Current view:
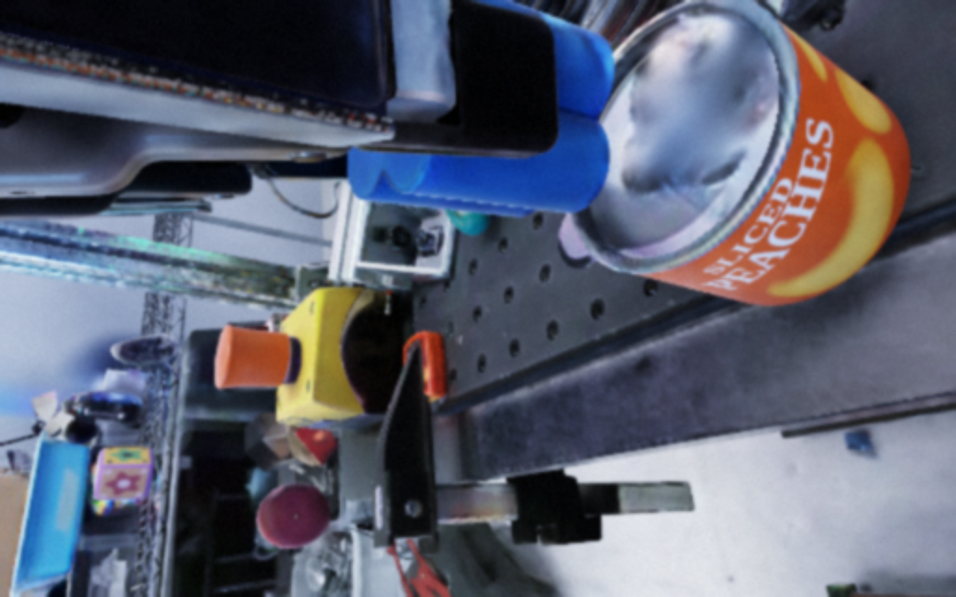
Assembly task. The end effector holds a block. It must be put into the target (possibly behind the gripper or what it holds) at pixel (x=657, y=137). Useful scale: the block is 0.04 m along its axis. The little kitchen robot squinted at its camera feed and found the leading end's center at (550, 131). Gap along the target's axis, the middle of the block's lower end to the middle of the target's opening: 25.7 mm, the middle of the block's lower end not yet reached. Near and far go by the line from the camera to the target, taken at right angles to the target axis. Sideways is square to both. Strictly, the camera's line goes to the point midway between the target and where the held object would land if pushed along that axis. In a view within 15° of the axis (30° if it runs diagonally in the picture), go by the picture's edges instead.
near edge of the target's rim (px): (756, 177)
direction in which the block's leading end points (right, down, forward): [0.82, 0.00, 0.57]
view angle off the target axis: 44°
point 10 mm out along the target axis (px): (628, 124)
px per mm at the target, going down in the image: 4.6
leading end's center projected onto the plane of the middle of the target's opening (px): (628, 163)
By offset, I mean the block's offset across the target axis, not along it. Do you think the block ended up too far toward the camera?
No
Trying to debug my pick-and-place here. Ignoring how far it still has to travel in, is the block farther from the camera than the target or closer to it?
Farther
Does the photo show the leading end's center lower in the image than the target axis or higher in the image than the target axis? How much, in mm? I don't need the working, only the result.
8 mm lower
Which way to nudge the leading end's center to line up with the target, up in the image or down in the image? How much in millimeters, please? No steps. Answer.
8 mm up
